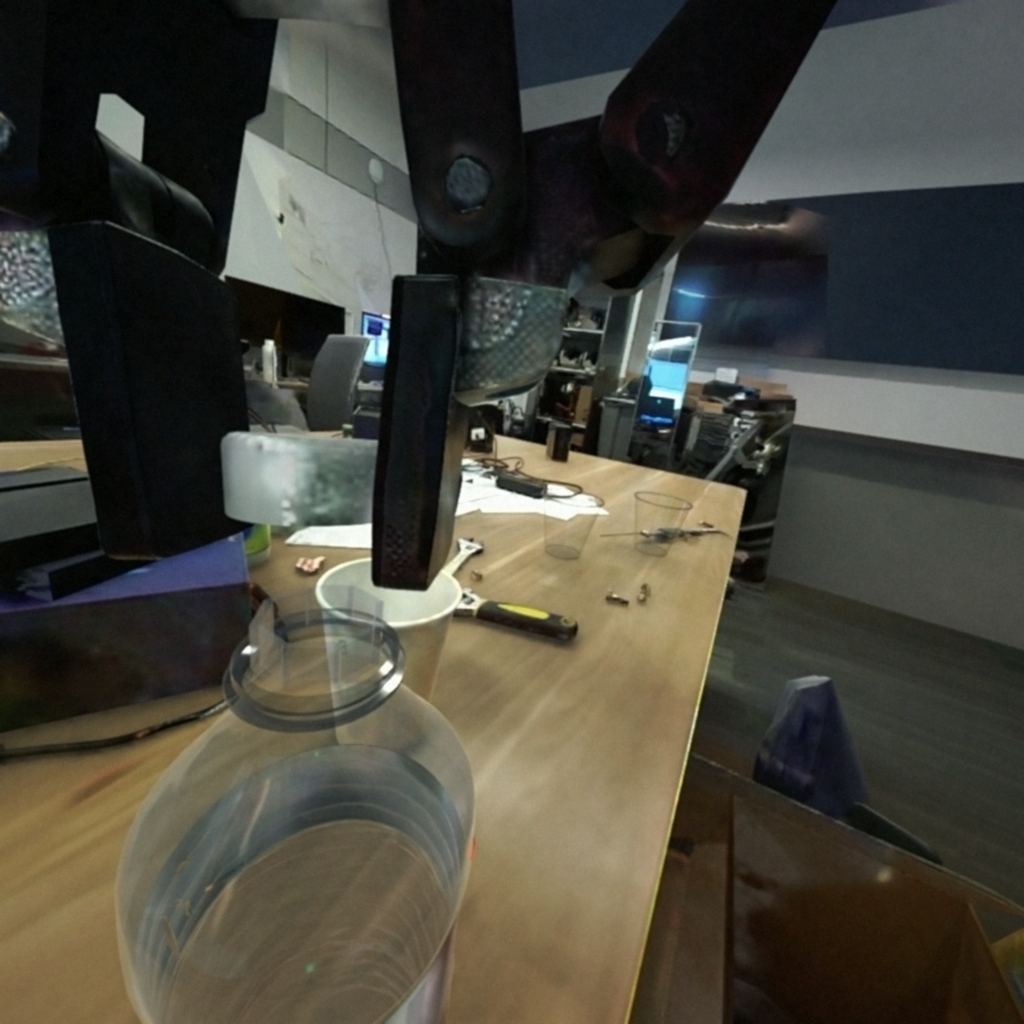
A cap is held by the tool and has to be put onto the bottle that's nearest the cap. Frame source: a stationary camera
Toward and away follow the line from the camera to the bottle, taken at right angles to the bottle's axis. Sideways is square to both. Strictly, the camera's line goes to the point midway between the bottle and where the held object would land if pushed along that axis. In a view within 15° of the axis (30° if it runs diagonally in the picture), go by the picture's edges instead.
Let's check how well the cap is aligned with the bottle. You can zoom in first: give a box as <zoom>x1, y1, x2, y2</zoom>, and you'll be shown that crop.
<zoom>130, 350, 470, 690</zoom>
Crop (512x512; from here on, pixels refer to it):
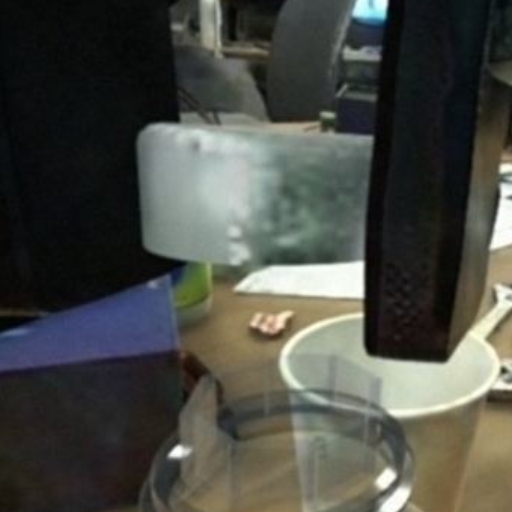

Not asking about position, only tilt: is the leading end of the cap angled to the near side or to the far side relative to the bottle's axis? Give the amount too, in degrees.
near side, 9°

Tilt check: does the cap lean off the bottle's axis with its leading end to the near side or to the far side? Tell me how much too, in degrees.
near side, 9°

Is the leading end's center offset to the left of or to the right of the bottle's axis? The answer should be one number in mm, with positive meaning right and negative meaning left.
0

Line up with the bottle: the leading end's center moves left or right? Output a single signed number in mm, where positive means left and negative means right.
0
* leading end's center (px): (288, 241)
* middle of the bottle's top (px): (289, 395)
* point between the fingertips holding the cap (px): (259, 312)
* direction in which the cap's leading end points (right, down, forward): [-0.07, 0.99, 0.15]
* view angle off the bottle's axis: 59°
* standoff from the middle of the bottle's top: 18 mm
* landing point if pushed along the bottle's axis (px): (286, 395)
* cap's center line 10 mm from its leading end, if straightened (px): (290, 147)
